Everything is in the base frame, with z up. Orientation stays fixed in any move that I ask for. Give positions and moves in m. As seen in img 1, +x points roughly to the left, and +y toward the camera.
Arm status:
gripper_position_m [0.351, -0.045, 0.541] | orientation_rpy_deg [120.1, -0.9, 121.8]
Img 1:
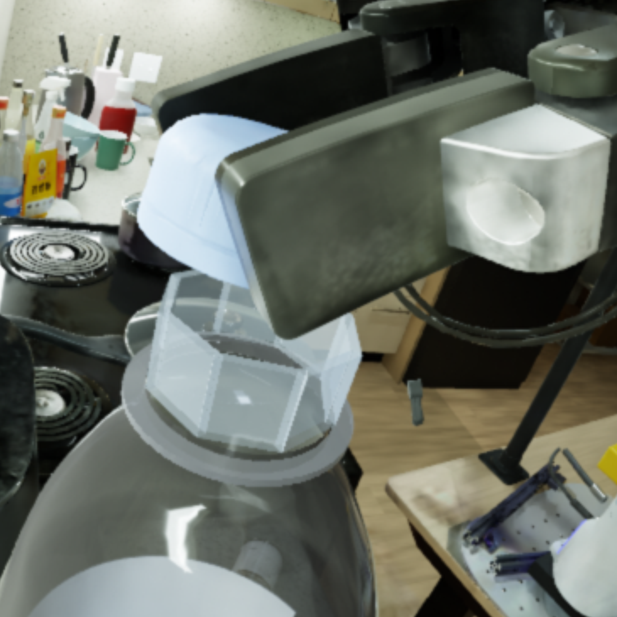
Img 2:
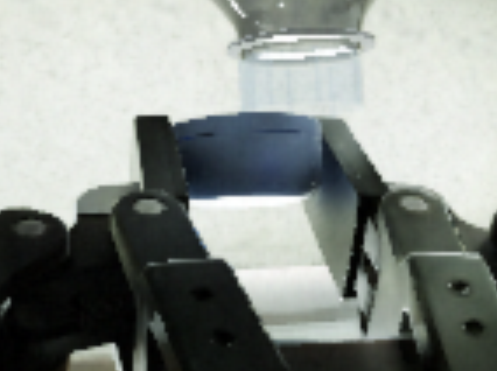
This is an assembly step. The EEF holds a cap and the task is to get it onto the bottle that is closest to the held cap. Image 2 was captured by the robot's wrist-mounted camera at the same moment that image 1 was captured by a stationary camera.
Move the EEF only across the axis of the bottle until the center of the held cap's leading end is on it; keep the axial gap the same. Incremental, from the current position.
[-0.006, 0.013, 0.000]
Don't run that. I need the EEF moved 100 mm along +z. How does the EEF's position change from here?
[0.000, 0.000, 0.100]
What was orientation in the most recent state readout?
[120.1, -0.9, 121.8]
